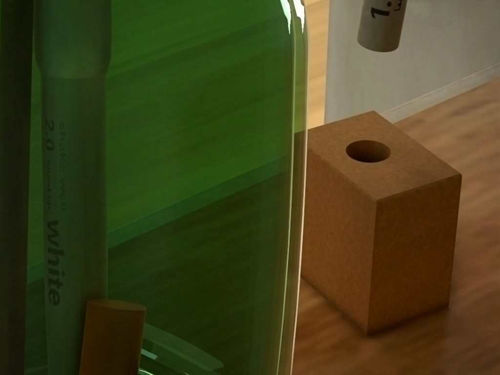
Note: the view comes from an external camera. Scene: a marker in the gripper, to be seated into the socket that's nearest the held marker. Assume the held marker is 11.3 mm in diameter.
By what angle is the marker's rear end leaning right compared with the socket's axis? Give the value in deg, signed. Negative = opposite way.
6
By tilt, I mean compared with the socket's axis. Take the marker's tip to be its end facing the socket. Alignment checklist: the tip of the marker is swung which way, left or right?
left
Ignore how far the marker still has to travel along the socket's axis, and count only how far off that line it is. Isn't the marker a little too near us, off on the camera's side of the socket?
No
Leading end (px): (377, 42)
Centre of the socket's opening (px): (368, 151)
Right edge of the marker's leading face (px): (398, 45)
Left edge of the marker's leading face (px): (356, 39)
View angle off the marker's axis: 64°
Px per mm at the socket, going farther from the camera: 1.9
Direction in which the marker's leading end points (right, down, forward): [-0.13, 0.84, 0.52]
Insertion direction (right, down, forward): [-0.03, 0.85, 0.52]
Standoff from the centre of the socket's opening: 29.8 mm
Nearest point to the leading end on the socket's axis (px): (375, 51)
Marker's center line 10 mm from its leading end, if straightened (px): (380, 7)
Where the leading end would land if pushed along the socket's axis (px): (370, 142)
